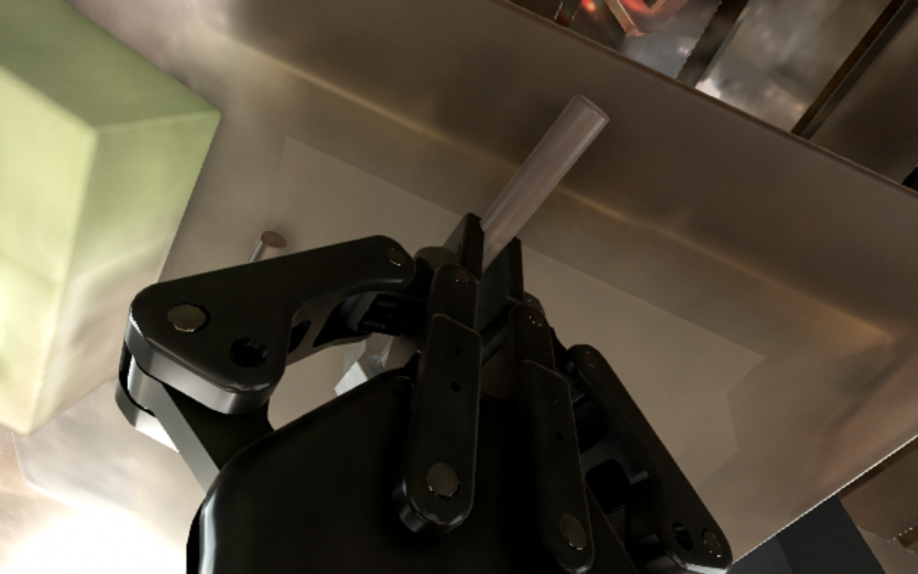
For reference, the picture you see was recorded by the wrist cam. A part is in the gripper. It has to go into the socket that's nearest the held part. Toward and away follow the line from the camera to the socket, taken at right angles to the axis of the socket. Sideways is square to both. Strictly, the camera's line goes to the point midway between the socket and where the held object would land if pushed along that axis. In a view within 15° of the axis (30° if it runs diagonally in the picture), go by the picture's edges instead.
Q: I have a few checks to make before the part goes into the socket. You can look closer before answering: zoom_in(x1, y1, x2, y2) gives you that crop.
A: zoom_in(300, 300, 450, 450)
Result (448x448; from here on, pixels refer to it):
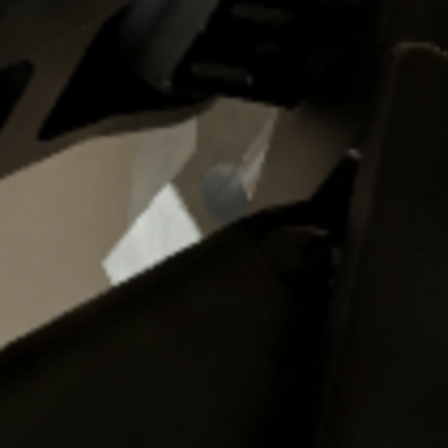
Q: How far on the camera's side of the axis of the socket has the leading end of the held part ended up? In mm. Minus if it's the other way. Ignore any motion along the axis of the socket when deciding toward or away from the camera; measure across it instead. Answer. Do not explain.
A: 0.3
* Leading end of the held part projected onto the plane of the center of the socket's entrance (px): (251, 211)
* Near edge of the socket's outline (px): (218, 223)
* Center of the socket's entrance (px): (239, 199)
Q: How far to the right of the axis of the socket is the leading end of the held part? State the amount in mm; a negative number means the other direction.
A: 2.5
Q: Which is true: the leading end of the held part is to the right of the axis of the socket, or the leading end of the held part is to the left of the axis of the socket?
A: Right
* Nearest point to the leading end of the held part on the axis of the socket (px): (263, 171)
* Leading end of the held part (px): (275, 184)
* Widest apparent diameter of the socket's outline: 86 px
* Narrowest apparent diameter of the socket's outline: 60 px
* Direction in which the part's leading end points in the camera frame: [-0.54, 0.67, 0.51]
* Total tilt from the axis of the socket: 3°
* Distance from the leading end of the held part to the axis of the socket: 2.5 mm
